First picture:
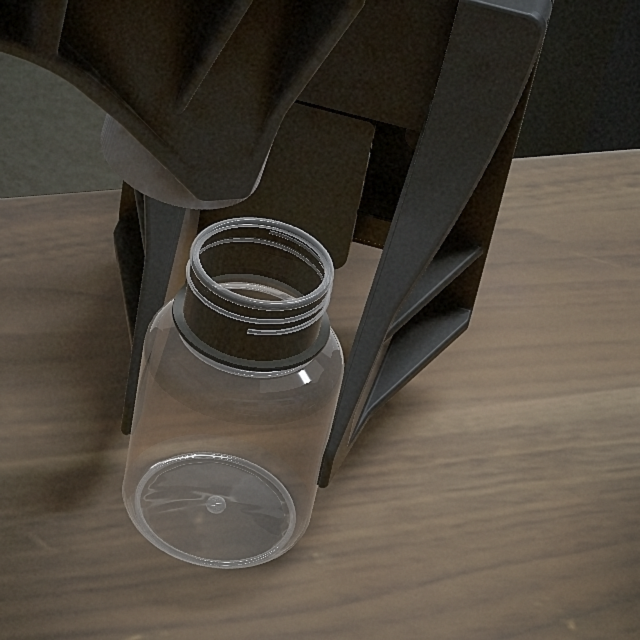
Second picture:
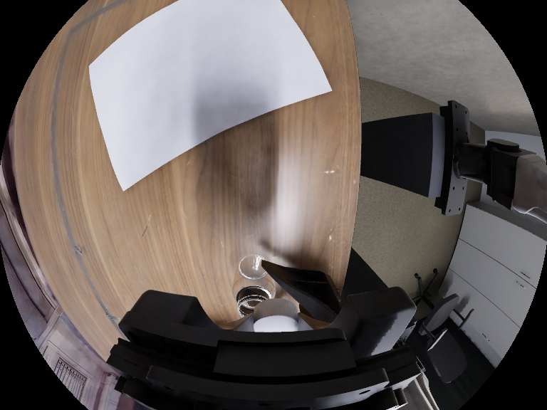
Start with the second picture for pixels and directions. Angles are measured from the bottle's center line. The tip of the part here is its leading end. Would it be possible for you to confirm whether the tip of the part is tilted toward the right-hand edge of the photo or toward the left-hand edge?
It is tilted toward the right-hand edge.

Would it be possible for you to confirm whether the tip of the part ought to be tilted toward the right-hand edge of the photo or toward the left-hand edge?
It ought to be tilted toward the left-hand edge.

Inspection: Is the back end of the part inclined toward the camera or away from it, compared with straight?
The back end is inclined 5° away from the camera.

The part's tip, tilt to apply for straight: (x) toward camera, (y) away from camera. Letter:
y

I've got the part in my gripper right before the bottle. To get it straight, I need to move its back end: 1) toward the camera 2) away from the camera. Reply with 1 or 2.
1

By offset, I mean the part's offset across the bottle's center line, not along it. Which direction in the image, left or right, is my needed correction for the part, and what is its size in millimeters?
Left, 20.1 mm

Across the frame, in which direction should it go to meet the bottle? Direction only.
left

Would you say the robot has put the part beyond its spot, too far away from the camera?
No

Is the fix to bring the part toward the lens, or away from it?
Away from the lens, 14.8 mm.
